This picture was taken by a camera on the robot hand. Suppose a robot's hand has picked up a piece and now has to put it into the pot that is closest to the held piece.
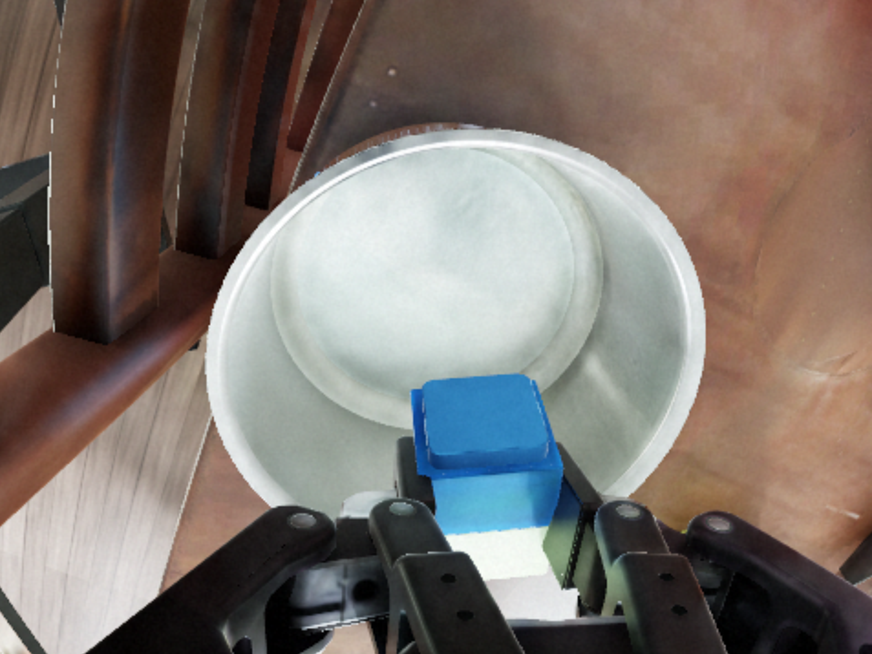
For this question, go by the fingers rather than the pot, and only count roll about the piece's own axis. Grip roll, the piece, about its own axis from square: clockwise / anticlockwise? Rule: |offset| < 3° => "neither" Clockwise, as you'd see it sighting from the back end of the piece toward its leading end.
anticlockwise
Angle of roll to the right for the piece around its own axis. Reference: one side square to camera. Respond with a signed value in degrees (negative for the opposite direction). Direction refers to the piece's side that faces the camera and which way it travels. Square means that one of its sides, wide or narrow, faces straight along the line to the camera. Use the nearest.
8
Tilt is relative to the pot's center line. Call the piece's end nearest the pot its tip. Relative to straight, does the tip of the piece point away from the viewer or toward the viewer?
toward
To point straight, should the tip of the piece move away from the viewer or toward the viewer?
away
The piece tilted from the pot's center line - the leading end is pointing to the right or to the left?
right
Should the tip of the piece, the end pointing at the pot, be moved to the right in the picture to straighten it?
No
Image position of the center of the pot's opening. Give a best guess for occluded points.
(466, 390)
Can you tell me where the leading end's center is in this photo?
(472, 441)
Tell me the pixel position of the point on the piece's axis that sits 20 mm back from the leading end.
(482, 495)
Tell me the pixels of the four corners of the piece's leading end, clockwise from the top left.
(410, 389), (535, 379), (526, 485), (416, 494)
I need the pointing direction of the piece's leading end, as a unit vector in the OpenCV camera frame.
[0.00, -0.63, 0.78]
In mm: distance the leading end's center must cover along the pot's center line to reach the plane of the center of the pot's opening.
24.1 mm
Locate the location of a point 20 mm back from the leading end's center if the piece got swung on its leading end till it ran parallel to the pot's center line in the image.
(484, 490)
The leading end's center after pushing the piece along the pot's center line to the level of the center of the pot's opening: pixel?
(461, 392)
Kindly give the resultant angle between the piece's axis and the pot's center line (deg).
5
